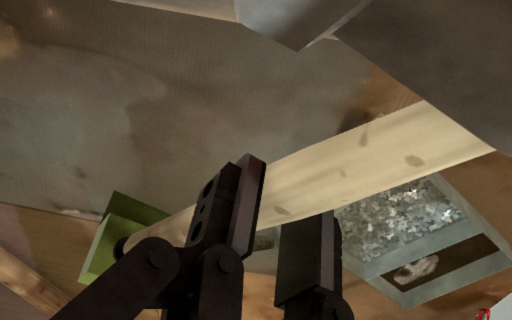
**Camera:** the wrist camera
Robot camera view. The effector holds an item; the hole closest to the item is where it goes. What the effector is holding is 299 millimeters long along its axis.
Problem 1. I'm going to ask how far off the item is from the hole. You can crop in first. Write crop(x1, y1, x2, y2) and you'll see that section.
crop(60, 200, 160, 300)
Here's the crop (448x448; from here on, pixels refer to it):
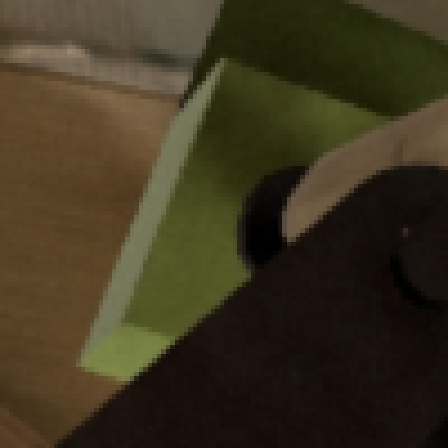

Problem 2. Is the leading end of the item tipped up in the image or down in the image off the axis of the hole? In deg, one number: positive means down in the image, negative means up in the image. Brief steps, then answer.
Leading end at (333, 224)
10 mm back along its center line: (350, 217)
If it were straight, that would be at (351, 209)
The difference has a component of 7.7 px down in the image
At about 6.63 px/mm, that's 7.7 / 6.63 = 1.2 mm
Its tail end leans asin(1.2 / 10) = 7° that way, so its leading end points up in the image
So: -7

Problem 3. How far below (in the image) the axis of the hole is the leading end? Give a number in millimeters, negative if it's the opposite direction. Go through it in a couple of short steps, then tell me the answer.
Leading end at (333, 224), hole at (320, 237)
Gap along the axis ≈ 2.0 mm
Pushed straight in, it lands at (330, 226)
Its miss has a component of 11.9 px up in the image
Scale that way ≈ 6.47 px/mm
Offset = 11.9 / 6.47 = 1.8 mm
So: -1.8

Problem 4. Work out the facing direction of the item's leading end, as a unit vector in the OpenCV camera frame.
[-0.47, 0.26, 0.84]

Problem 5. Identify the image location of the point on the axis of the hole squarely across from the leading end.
(324, 234)
